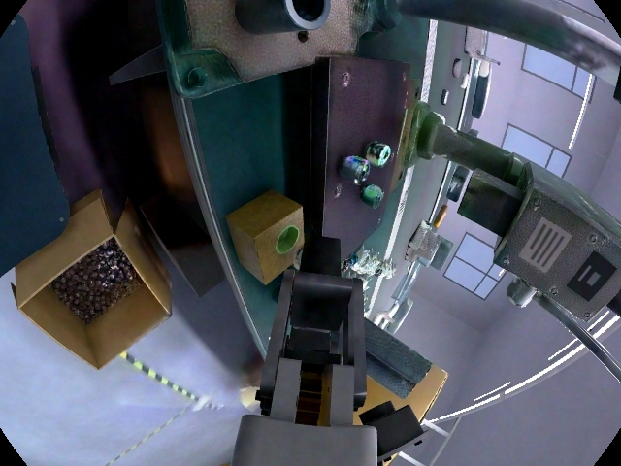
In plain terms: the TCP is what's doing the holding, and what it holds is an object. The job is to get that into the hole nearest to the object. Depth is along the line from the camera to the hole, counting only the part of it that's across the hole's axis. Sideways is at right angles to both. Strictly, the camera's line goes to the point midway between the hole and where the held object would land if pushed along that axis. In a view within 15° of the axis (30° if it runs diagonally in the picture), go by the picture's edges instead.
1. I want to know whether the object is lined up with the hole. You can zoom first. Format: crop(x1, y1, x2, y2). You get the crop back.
crop(250, 190, 350, 290)
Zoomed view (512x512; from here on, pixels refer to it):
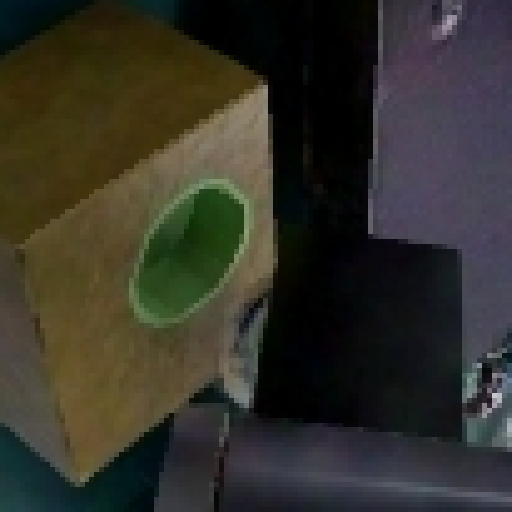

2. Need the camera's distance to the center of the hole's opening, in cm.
17.9 cm

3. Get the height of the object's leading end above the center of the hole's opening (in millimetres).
10 mm

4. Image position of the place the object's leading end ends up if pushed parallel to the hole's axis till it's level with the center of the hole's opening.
(190, 283)

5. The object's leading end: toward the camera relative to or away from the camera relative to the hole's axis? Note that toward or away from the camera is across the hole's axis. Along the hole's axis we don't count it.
Away

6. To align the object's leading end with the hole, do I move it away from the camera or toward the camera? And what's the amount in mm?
Toward, 4 mm

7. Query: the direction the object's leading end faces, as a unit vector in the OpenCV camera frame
[-0.78, -0.45, 0.44]

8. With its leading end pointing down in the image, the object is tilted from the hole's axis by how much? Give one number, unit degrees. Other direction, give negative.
1.8

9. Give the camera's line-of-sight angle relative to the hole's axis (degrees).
56.5 degrees

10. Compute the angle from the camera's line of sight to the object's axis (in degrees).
64.0 degrees

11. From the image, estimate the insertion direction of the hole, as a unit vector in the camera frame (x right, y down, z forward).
[-0.74, -0.45, 0.50]

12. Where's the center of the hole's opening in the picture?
(192, 253)
